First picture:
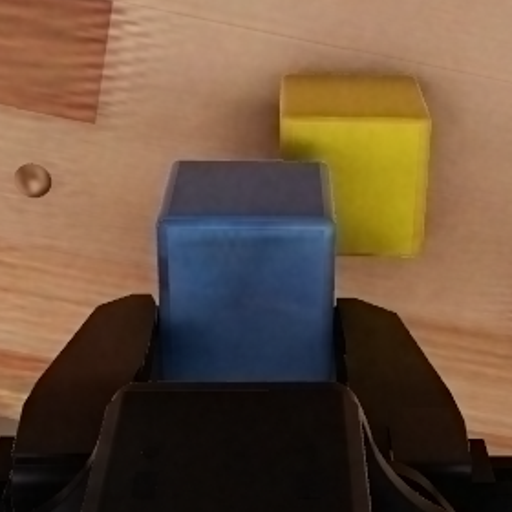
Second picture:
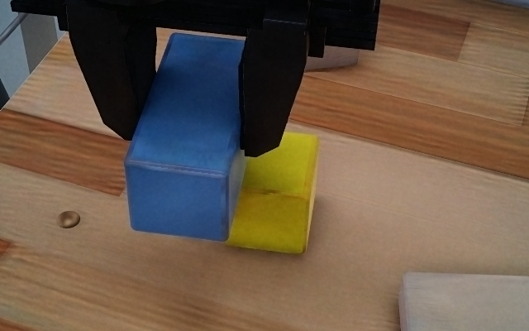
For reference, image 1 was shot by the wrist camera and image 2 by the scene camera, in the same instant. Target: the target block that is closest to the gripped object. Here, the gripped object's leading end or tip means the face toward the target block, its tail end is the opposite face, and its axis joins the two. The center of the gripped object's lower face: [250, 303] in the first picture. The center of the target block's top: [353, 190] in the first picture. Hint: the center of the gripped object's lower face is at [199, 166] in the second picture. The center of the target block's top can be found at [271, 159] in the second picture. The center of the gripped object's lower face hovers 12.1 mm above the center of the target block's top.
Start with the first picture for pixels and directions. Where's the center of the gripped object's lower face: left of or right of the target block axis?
left

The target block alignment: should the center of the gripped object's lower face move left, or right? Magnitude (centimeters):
right, 2.10 cm

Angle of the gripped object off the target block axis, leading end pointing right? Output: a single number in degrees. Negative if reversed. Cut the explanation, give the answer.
0

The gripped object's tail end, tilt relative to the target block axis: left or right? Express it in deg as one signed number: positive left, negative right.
0

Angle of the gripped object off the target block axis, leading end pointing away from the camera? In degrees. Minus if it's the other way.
0

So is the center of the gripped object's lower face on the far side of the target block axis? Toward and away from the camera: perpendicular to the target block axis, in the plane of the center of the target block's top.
yes

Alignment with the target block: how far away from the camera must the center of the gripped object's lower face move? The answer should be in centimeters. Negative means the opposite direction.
-1.81

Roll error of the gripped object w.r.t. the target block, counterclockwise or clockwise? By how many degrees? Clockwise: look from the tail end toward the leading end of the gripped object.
0°

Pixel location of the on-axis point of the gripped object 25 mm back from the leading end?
[247, 371]

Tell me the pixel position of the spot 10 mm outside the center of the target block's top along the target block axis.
[356, 211]

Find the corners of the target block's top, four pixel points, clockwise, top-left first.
[281, 116], [432, 118], [422, 260], [279, 258]

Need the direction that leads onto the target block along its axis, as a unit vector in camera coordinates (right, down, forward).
[-0.02, -0.43, 0.90]

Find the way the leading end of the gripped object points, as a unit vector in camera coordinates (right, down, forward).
[-0.03, -0.42, 0.91]

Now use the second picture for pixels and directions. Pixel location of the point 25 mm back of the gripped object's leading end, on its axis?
[197, 105]

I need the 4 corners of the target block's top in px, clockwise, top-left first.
[236, 123], [320, 133], [309, 197], [219, 186]

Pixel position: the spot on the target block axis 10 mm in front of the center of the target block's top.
[271, 137]

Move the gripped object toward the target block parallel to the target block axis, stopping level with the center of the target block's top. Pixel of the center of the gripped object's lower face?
[200, 192]

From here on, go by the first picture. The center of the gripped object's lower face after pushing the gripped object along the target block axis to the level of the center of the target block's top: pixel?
[252, 274]

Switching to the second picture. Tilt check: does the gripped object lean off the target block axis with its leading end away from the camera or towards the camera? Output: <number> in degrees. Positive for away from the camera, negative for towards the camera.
0
